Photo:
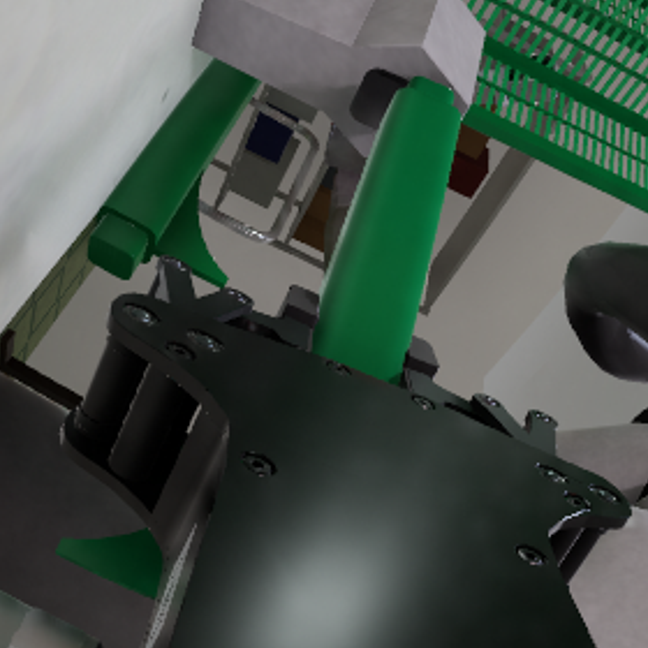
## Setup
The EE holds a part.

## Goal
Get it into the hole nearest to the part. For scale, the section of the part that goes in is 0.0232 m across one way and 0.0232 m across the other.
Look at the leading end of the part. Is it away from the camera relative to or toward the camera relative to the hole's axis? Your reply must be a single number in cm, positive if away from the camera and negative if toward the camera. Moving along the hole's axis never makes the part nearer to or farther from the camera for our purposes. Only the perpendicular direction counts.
-0.97
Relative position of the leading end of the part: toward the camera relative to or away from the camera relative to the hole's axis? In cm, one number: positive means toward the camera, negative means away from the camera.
+0.97
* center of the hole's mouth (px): (391, 105)
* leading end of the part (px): (427, 98)
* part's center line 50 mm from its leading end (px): (398, 196)
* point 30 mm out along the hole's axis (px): (371, 159)
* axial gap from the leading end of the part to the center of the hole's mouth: 0.23 cm
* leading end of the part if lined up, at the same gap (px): (389, 109)
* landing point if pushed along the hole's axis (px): (428, 94)
